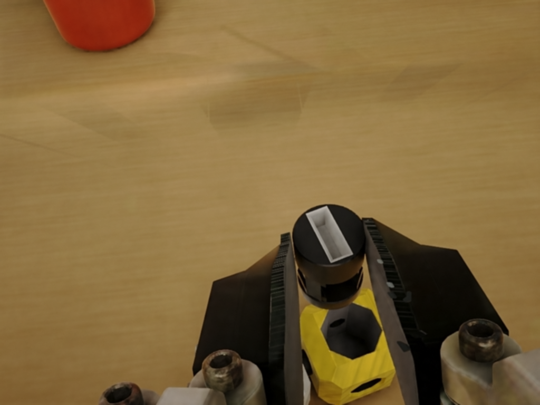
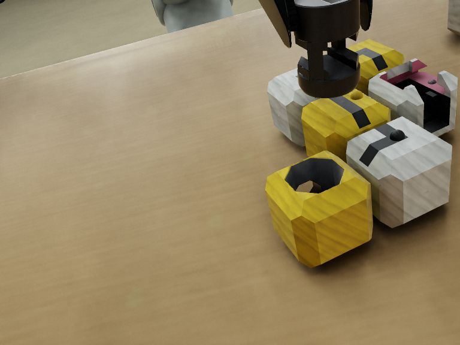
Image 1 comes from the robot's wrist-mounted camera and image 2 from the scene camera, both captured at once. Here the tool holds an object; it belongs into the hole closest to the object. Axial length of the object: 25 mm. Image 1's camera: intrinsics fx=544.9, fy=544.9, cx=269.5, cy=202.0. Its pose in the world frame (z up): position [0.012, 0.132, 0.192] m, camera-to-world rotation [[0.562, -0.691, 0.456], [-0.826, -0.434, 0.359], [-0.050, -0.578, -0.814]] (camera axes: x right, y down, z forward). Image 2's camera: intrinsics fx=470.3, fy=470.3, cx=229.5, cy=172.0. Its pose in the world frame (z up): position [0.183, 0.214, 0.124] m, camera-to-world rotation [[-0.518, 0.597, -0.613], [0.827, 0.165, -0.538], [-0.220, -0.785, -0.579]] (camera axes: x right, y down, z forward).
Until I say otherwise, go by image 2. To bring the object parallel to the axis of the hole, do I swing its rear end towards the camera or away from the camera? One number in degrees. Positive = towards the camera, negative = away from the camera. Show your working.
If it were straight, the object would be seen about 62° from end-on
It's seen about 63° from end-on
Its rear end leans 63 - 62 = 1° away from the camera, so its leading end points towards the camera
Answer: +1
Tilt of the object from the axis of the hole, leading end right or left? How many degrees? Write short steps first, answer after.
Leading end at (329, 85)
20 mm back along its center line: (325, 15)
If it were straight, that would be at (321, 16)
The difference has a component of 4.3 px right
At about 4.0 px/mm, that's 4.3 / 4.0 = 1.1 mm
Its rear end leans asin(1.1 / 20) = 3° that way, so its leading end points left
Answer: 3° left
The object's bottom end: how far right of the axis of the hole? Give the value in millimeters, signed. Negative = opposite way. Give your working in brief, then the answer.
Leading end at (329, 85), hole at (314, 174)
Gap along the axis ≈ 30.4 mm
Pushed straight in, it lands at (338, 170)
Its miss has a component of 24.4 px right
Scale that way ≈ 3.18 px/mm
Offset = 24.4 / 3.18 = 7.7 mm
Answer: +7.7
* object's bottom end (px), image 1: (330, 283)
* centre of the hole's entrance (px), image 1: (351, 329)
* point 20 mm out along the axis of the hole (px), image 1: (356, 301)
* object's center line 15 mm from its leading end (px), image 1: (329, 255)
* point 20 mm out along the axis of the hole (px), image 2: (306, 121)
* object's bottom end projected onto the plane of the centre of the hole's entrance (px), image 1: (326, 327)
